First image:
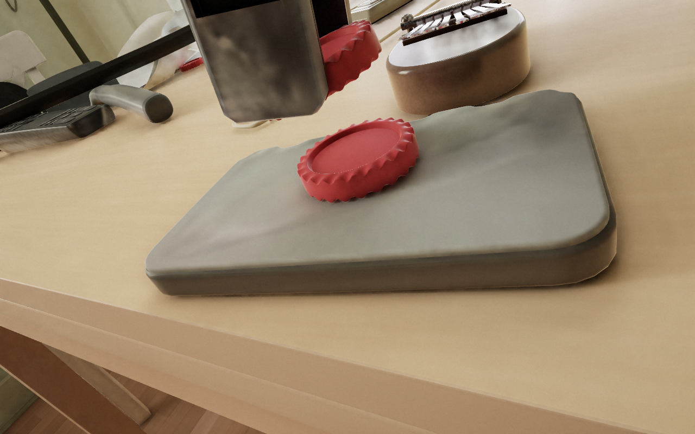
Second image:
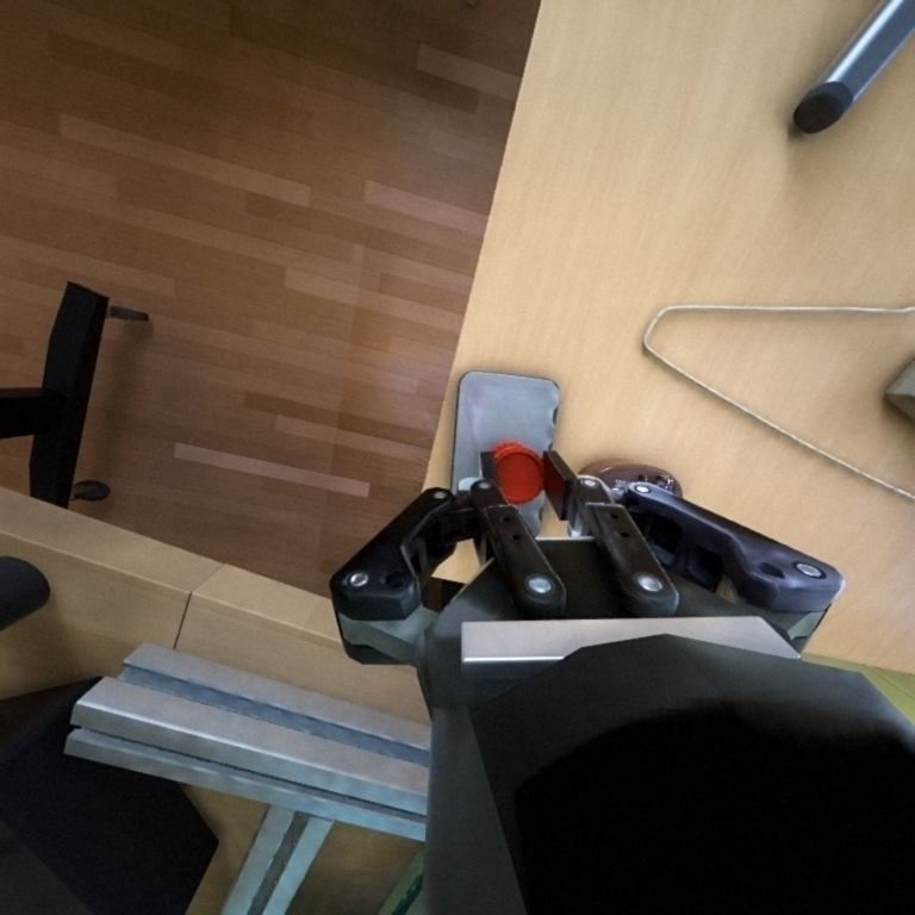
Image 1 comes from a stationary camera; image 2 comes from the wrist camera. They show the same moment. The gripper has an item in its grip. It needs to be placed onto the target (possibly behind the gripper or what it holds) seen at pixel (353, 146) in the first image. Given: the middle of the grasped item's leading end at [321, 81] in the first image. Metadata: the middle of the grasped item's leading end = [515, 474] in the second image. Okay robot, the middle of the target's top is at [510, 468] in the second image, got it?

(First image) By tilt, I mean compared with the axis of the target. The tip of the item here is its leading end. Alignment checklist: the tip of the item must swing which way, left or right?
left

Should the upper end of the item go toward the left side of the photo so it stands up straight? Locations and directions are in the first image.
No

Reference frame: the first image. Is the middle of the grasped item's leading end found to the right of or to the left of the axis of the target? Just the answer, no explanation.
Left
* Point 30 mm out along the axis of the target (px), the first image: [308, 27]
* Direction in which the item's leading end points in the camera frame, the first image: [0.47, 0.72, 0.51]
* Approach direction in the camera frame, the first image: [0.34, 0.78, 0.52]
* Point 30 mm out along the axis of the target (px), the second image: [522, 483]
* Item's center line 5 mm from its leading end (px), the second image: [517, 475]
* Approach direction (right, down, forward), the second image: [-0.04, -0.23, 0.97]
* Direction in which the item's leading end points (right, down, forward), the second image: [0.02, -0.09, 1.00]
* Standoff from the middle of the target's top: 18.2 mm
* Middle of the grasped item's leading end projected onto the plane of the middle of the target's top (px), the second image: [509, 465]
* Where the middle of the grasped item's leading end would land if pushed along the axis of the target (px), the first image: [347, 148]

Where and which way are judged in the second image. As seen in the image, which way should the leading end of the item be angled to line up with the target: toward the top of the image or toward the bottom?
top

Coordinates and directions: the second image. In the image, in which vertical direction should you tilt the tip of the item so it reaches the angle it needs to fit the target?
Up
